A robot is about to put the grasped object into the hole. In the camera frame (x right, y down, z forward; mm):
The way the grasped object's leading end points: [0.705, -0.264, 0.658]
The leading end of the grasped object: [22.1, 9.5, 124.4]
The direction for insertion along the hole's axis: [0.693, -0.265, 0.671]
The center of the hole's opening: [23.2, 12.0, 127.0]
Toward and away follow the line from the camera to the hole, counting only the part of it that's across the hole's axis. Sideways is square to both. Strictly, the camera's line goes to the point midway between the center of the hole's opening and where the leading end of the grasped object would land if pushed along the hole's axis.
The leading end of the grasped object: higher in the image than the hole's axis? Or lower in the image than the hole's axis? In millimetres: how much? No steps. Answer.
2.3 mm higher

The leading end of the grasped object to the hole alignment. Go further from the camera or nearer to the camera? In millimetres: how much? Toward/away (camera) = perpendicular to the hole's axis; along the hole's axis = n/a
2.4 mm further

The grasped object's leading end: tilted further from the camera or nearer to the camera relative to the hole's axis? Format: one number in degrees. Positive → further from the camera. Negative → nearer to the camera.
-1

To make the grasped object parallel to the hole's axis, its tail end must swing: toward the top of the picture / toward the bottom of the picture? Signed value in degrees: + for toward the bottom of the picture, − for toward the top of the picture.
+1
